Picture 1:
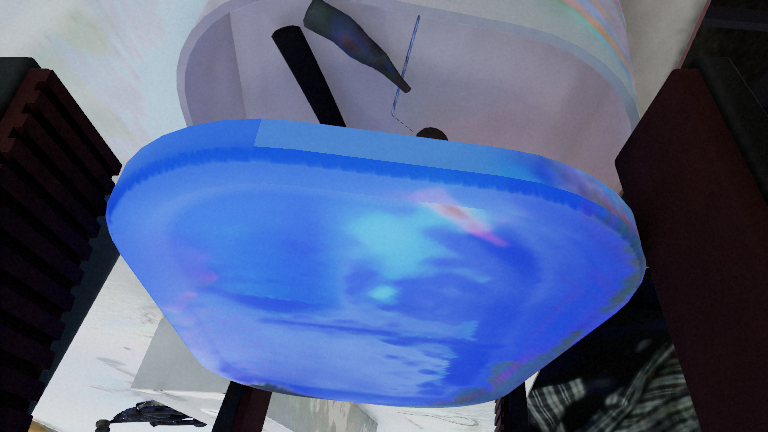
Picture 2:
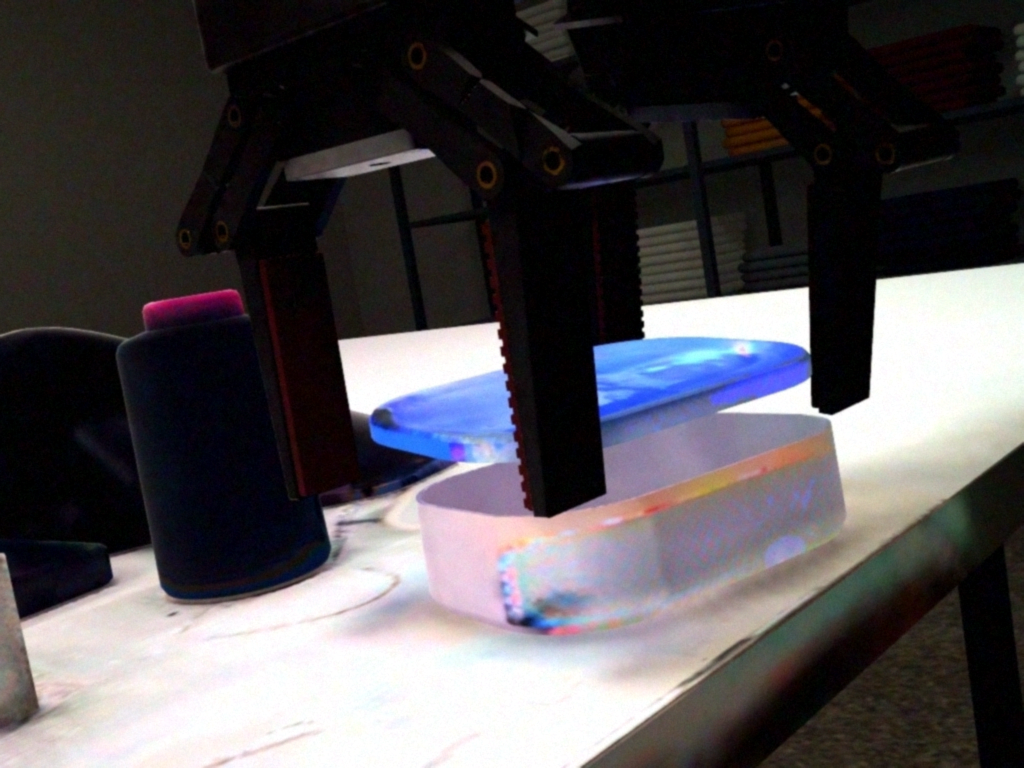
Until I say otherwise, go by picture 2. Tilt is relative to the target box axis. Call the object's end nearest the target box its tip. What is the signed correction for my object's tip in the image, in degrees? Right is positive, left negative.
2.5°

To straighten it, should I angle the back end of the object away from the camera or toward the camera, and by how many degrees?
Away from the camera, 4.0 degrees

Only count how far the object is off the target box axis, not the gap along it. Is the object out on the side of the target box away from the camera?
No

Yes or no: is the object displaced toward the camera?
Yes

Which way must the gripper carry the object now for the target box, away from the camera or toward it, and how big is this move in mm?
Away from the camera, 5 mm.

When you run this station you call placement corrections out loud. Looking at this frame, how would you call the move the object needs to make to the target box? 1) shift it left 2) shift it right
2
